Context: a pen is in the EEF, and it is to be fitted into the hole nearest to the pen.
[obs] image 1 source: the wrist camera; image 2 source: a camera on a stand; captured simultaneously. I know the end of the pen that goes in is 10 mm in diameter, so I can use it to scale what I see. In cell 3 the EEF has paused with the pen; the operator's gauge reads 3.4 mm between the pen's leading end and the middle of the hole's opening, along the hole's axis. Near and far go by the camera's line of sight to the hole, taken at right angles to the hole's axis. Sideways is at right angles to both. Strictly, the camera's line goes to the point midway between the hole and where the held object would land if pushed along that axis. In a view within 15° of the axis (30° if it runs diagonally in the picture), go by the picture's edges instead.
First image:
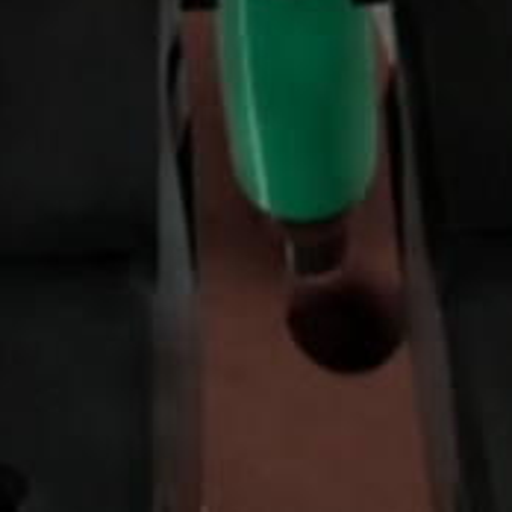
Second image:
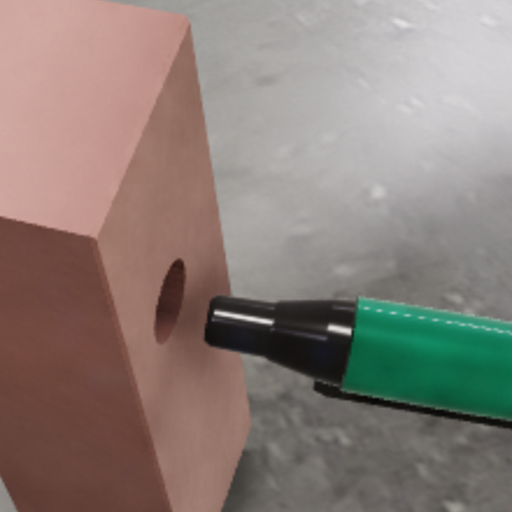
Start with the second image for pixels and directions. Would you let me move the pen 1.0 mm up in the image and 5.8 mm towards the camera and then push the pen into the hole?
No. Swing the pen's rear end 3.6° down in the image and 11.7° towards the camera, pivoting on its leading end. Then make that move, and slide it straight in.
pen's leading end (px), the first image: [311, 247]
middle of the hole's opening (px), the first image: [346, 313]
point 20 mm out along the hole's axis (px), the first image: [388, 234]
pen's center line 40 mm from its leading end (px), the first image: [293, 20]
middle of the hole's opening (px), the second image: [170, 302]
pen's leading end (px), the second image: [206, 319]
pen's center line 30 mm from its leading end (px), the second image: [451, 361]
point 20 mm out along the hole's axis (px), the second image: [332, 340]
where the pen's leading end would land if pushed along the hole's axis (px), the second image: [180, 313]
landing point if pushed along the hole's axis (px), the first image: [305, 260]
